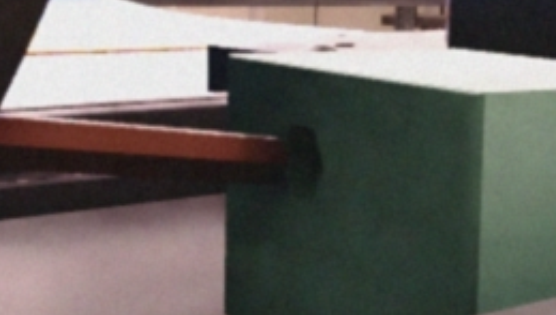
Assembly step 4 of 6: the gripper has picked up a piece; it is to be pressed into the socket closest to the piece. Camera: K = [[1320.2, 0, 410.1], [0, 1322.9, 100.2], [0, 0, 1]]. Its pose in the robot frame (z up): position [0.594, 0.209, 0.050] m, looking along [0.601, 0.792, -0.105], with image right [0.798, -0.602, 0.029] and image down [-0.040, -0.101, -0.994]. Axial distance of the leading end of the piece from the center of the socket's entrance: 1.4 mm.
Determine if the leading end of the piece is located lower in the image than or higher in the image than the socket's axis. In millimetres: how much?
0 mm
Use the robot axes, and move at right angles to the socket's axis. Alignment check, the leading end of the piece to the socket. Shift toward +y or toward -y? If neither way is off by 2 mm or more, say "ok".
-y
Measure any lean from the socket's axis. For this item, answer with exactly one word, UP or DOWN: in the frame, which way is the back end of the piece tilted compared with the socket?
UP
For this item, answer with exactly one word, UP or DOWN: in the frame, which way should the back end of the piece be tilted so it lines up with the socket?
DOWN
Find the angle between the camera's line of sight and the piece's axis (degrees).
58.4 deg
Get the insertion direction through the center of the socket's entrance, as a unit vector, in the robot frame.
[1.00, 0.00, 0.00]
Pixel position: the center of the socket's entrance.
[301, 162]
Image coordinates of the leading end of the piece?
[275, 160]
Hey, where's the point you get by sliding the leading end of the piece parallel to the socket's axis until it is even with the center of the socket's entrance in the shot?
[284, 160]
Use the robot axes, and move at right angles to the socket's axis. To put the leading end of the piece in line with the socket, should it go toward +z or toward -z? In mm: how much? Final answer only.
0 mm
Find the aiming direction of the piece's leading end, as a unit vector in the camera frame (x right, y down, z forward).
[0.79, 0.09, 0.60]
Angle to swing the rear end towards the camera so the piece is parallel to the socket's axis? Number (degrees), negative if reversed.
-0.9
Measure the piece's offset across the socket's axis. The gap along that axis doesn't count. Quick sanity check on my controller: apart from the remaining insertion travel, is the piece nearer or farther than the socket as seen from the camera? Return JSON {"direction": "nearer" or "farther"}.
{"direction": "farther"}
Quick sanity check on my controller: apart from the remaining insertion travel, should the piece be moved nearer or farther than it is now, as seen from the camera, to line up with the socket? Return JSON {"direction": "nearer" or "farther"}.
{"direction": "nearer"}
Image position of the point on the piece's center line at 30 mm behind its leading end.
[60, 145]
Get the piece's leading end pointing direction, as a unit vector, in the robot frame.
[0.99, -0.01, -0.13]
